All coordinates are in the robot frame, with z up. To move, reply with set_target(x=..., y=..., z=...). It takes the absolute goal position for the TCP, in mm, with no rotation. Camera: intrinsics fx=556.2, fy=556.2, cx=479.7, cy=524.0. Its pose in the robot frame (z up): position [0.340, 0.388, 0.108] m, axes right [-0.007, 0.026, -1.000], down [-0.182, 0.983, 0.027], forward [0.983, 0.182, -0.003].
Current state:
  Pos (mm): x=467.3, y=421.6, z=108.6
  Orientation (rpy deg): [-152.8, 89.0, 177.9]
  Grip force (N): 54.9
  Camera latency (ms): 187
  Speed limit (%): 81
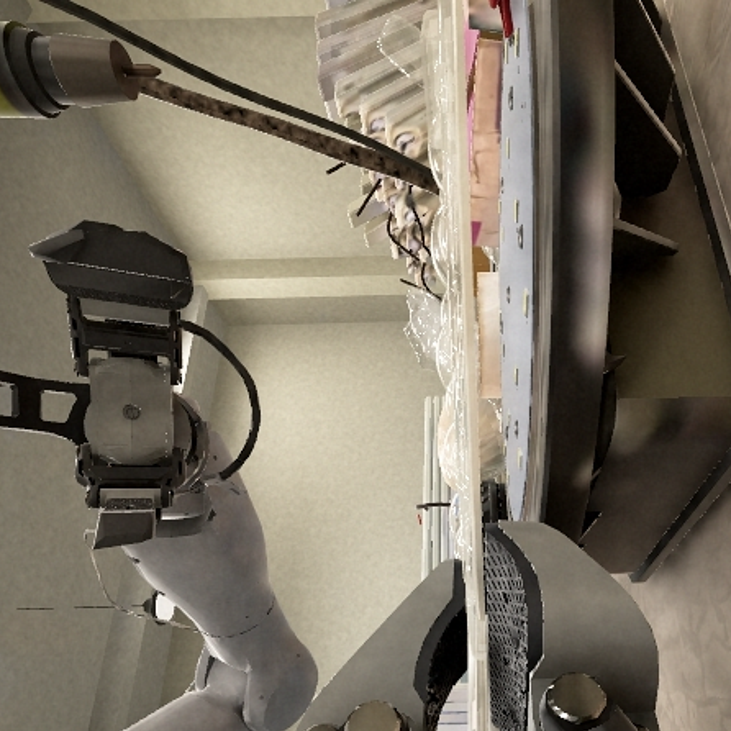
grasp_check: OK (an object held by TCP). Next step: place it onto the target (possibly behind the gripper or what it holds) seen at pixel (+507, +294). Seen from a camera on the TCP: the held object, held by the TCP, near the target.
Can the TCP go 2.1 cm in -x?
set_target(x=446.3, y=421.6, z=108.6)
